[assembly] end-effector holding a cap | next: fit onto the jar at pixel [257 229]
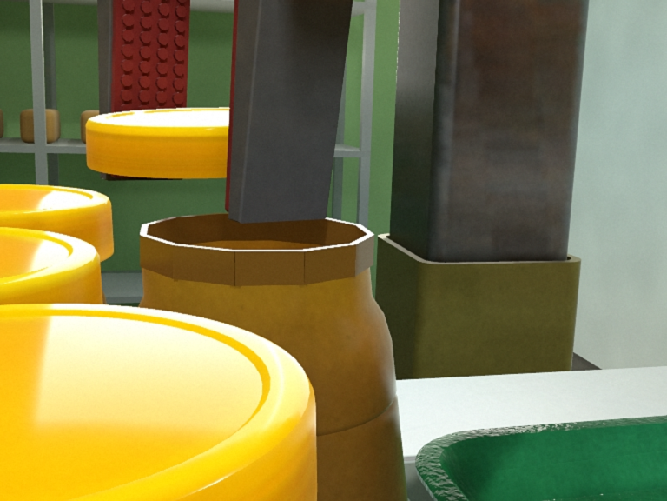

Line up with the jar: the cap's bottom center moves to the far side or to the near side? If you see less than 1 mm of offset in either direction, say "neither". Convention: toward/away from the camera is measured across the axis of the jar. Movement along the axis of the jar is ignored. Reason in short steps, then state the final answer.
Bottom at (209, 160), jar at (257, 229)
Gap along the axis ≈ 13.2 mm
Pushed straight on, it lands at (209, 212)
Its miss has a component of 16.2 px to the far side
Scale that way ≈ 0.64 px/mm
Offset = 16.2 / 0.64 = 25.3 mm
So: near side

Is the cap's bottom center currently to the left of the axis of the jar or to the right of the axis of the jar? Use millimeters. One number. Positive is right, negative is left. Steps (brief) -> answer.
Bottom at (209, 160), jar at (257, 229)
Gap along the axis ≈ 13.2 mm
Pushed straight on, it lands at (209, 212)
Its miss has a component of 47.8 px left
Scale that way ≈ 4.22 px/mm
Offset = 47.8 / 4.22 = 11.3 mm
So: -11.3

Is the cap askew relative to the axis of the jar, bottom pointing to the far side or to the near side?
far side
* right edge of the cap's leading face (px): (326, 158)
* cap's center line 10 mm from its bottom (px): (208, 119)
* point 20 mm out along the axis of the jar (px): (258, 139)
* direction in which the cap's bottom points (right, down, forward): [0.00, 0.97, 0.24]
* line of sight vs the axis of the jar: 81 deg
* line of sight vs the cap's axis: 82 deg
